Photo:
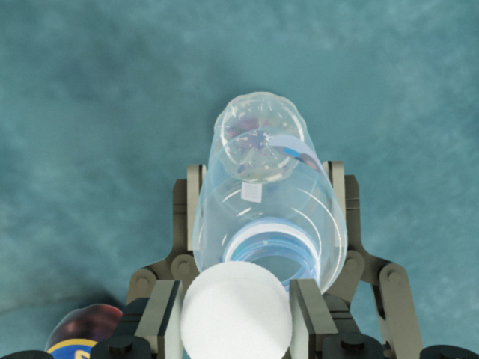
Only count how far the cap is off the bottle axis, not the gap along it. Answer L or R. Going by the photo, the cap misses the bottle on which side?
L
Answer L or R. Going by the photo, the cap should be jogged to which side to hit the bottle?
R
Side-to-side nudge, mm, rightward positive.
11.5 mm
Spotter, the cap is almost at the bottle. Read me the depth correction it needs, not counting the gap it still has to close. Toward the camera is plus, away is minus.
+1.4 mm
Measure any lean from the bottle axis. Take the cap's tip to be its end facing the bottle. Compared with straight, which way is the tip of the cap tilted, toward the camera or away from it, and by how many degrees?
Away from the camera, 8°
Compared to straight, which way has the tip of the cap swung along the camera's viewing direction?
Away from the camera
